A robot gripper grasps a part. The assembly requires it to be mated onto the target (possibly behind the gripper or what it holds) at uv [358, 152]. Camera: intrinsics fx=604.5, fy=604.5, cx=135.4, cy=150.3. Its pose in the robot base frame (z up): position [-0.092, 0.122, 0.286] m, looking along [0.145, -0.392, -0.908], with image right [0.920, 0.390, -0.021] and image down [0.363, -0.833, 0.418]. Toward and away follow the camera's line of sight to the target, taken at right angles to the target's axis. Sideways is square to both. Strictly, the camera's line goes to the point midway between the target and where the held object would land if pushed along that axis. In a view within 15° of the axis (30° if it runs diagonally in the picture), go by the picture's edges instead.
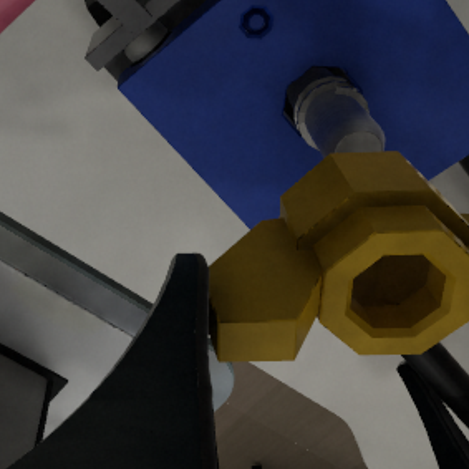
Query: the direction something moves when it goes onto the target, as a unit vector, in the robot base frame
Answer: [0.00, 0.00, -1.00]

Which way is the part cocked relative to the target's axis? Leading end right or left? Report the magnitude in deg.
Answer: 0°

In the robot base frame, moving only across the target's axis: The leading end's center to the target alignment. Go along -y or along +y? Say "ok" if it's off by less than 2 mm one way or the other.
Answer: +y

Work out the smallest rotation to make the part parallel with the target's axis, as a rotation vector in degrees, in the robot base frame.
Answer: [0, 1, 0]

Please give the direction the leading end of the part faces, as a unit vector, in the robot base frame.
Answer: [0.01, 0.00, -1.00]

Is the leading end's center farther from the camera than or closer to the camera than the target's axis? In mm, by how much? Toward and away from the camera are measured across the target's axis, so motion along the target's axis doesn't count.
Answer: Farther, 1.1 mm
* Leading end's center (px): (355, 220)
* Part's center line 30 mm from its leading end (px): (405, 307)
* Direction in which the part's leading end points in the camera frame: [0.03, -0.41, 0.91]
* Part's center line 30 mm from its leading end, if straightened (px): (407, 308)
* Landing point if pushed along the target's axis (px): (328, 174)
